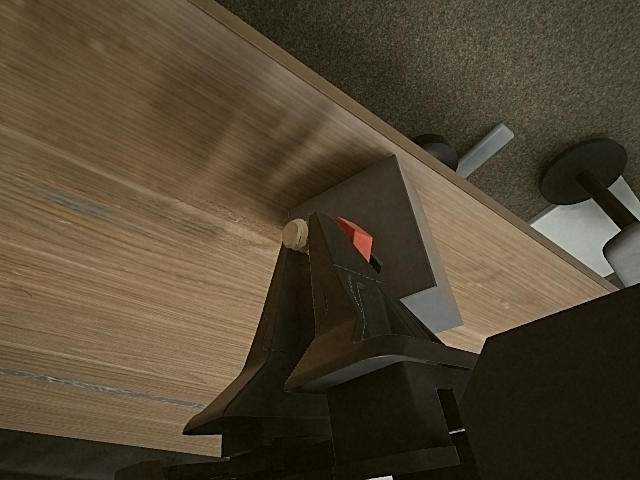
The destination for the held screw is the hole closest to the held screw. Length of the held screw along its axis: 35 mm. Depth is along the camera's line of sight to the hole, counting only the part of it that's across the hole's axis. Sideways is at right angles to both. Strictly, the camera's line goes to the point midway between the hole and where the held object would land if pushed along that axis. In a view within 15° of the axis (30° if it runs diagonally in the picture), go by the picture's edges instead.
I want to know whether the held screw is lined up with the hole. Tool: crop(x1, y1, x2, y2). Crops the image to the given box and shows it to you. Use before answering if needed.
crop(250, 150, 430, 330)
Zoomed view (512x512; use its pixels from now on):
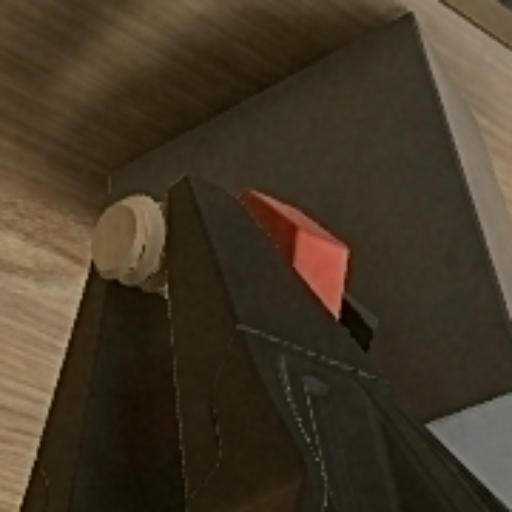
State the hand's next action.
Tilt the held screw's rear end 19.5° to the right and 7.7° further from the camera, pivoting on its leading end. Shift the held screw 5.3 mm to the left and 5.1 mm further from the camera. Then push it straight in.
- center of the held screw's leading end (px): (285, 292)
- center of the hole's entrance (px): (298, 353)
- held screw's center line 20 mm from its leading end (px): (195, 261)
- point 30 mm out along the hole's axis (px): (202, 253)
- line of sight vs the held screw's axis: 43.6°
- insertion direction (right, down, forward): [0.55, 0.58, 0.60]
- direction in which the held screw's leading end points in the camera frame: [0.71, 0.25, 0.66]
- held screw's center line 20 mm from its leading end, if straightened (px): (216, 217)
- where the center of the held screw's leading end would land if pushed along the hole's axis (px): (335, 348)
